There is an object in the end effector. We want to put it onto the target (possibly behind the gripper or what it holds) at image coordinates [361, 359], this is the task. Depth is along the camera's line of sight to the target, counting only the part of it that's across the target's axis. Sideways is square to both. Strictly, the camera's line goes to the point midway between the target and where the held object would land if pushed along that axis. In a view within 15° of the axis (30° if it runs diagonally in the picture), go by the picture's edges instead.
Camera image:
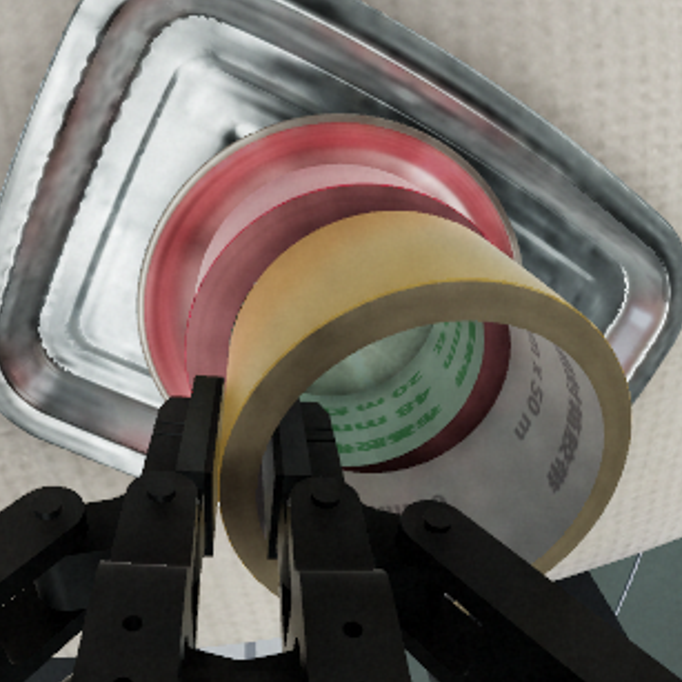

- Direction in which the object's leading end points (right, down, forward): [-0.04, -0.47, 0.88]
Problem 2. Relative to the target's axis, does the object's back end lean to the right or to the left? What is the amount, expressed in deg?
1° left
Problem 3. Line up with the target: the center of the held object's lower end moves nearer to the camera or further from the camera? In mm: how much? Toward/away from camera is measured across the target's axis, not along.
4.5 mm nearer
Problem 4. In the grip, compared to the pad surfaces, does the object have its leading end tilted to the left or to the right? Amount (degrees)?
0°
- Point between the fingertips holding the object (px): (243, 428)
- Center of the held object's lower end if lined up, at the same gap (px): (363, 364)
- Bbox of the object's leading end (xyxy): [229, 210, 532, 491]
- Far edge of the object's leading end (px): (436, 477)
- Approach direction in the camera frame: [-0.06, -0.46, 0.89]
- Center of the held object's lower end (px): (388, 367)
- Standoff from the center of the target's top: 3.2 mm
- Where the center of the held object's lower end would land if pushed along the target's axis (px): (385, 362)
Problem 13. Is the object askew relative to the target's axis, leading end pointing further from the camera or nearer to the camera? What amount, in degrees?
0°
